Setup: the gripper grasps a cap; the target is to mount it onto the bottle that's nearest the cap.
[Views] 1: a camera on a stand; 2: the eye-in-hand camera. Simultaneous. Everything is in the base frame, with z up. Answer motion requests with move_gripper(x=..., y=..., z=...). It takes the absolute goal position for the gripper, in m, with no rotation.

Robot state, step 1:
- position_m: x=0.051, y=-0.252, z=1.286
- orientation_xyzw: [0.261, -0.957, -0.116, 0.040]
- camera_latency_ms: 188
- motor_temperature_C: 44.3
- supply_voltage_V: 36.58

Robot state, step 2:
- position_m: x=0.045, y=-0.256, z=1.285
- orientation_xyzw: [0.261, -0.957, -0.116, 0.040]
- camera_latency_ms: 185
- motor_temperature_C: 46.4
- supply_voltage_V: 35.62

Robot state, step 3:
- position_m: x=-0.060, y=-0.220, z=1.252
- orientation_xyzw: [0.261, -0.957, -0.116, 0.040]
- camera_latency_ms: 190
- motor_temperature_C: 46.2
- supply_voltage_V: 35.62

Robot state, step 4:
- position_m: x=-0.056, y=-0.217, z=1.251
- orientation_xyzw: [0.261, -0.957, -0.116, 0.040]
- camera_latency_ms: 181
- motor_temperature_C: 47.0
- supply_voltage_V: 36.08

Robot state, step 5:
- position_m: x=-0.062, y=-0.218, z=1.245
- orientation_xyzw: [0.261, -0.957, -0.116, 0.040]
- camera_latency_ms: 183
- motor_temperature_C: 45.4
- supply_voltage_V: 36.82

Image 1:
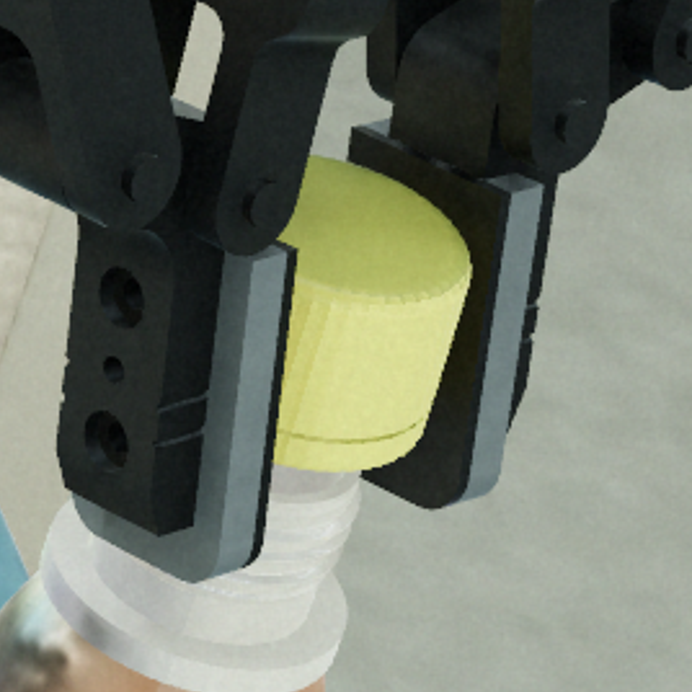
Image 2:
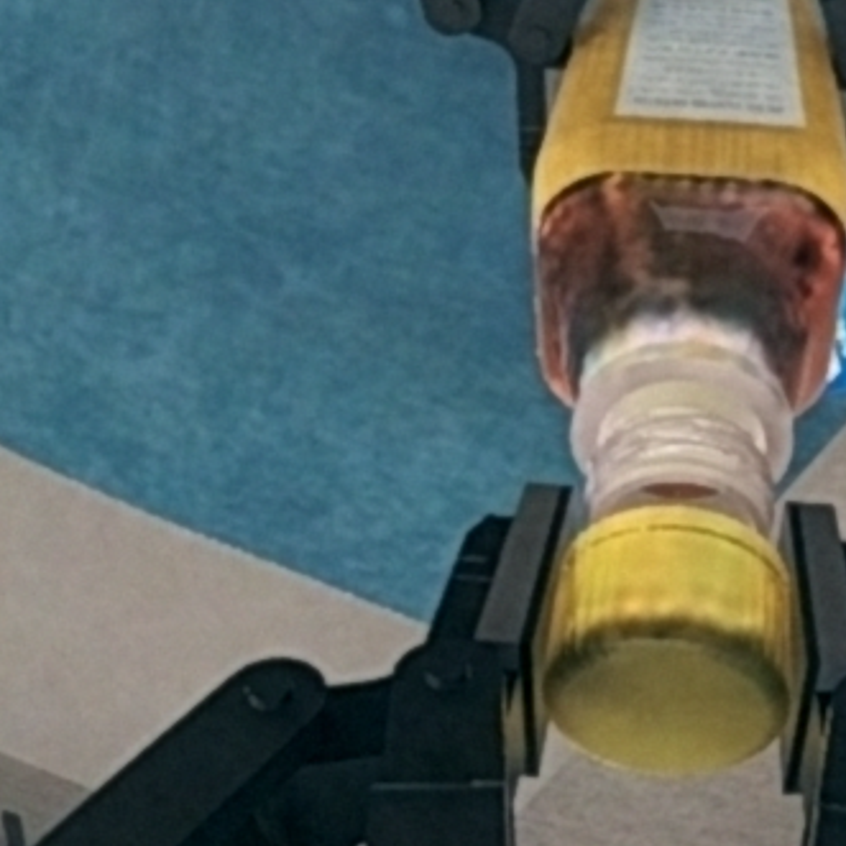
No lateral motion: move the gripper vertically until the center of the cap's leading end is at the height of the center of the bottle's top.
move_gripper(x=-0.062, y=-0.218, z=1.238)
